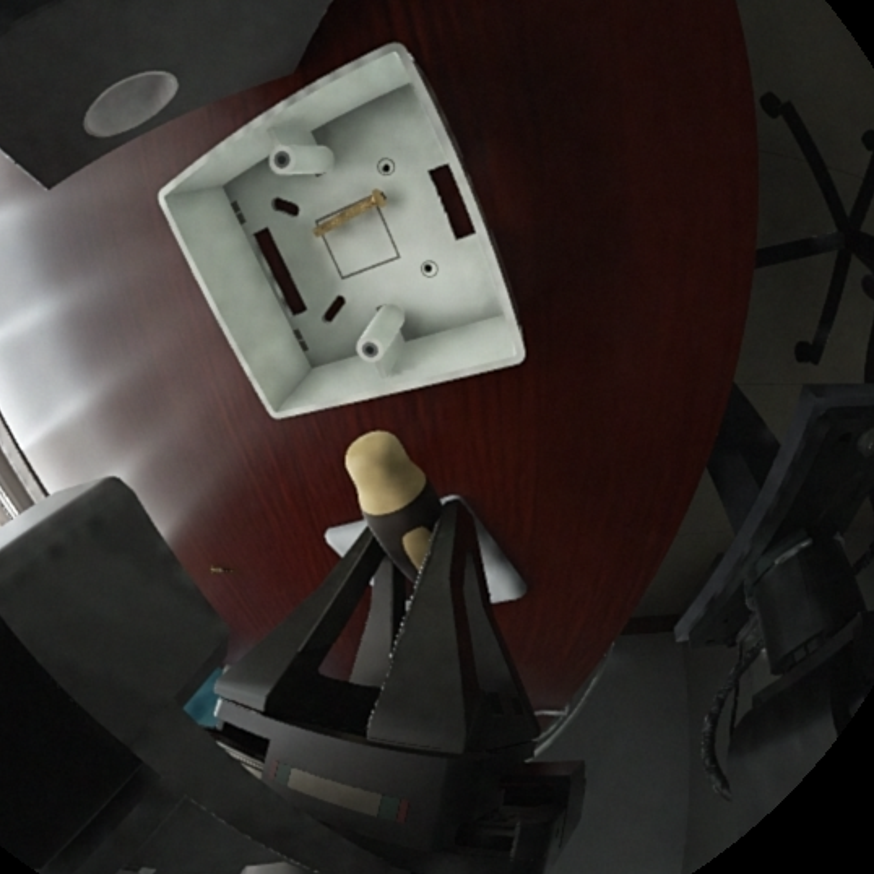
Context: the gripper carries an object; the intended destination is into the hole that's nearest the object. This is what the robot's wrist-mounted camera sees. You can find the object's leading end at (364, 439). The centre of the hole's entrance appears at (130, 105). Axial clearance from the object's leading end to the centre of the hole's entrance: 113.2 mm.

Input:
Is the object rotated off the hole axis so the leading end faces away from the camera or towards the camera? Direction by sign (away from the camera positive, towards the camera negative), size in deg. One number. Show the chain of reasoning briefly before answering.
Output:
Leading end at (364, 439)
30 mm back along its center line: (406, 515)
If it were straight, that would be at (406, 511)
The difference has a component of 3.8 px towards the camera
At about 1.93 px/mm, that's 3.8 / 1.93 = 2.0 mm
Its rear end leans asin(2.0 / 30) = 4° that way, so its leading end points away from the camera
=> 4

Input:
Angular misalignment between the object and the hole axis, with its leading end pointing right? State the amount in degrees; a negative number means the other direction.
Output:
2
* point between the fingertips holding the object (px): (422, 514)
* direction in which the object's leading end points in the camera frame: [-0.44, -0.86, -0.26]
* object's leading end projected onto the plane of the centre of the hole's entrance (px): (171, 82)
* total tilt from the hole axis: 4 degrees
